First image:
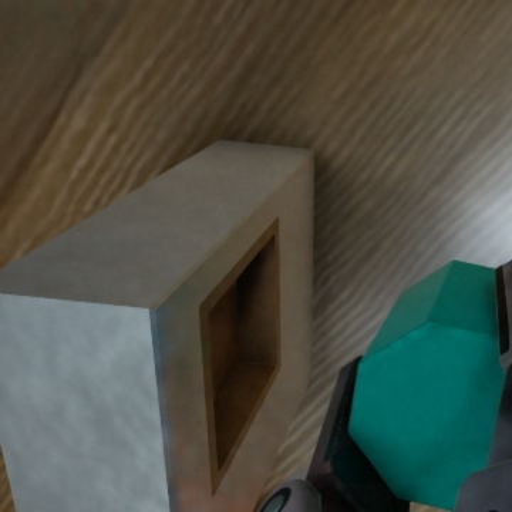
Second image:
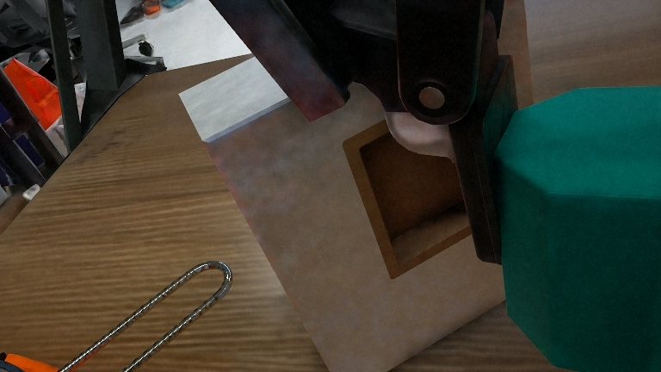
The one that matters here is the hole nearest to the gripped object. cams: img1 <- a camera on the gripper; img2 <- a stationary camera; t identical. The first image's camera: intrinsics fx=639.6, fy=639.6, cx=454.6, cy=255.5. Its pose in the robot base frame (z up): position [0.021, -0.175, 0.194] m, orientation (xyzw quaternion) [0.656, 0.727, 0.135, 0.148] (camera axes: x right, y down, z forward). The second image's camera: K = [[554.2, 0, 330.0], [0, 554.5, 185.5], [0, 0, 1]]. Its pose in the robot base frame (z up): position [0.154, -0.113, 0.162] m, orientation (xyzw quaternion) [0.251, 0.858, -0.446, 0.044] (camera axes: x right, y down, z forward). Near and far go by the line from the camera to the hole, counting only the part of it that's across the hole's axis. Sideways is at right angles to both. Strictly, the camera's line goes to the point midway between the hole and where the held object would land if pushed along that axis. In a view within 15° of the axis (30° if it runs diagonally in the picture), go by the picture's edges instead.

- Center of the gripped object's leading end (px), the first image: (376, 355)
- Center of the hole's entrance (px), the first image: (248, 343)
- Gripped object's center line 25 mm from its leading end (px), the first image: (490, 381)
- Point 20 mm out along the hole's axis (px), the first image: (332, 352)
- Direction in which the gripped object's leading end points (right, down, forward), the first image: [-0.98, -0.21, 0.06]
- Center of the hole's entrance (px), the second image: (442, 177)
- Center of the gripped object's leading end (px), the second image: (547, 184)
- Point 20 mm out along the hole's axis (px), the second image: (487, 215)
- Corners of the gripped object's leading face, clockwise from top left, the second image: (502, 114), (584, 84), (584, 241), (516, 270)
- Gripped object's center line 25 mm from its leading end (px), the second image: (635, 245)
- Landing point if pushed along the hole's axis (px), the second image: (461, 125)
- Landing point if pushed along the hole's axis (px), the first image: (227, 340)
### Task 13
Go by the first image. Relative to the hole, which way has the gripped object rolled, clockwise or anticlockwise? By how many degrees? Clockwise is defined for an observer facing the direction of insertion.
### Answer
Clockwise, 6 degrees
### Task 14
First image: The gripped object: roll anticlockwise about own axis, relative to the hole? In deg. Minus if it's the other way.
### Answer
-6
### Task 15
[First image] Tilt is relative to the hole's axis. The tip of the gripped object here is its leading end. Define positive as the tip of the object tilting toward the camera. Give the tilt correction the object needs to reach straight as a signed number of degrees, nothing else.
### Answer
2
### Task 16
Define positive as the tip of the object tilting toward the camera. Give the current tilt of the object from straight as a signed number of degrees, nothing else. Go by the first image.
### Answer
-2
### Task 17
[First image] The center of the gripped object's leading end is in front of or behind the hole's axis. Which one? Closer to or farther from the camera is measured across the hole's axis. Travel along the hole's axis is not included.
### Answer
In front
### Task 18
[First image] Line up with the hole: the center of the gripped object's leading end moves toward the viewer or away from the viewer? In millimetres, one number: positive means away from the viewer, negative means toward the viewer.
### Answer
15.3
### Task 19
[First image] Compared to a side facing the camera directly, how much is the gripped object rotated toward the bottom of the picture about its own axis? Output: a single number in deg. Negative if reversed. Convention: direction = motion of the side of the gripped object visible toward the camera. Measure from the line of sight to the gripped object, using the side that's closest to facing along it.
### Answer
27
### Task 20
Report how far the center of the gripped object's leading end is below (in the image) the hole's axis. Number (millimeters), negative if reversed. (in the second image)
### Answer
-13.7
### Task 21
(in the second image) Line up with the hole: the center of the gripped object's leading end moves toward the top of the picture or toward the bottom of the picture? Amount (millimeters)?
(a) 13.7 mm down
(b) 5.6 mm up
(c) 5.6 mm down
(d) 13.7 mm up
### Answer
a
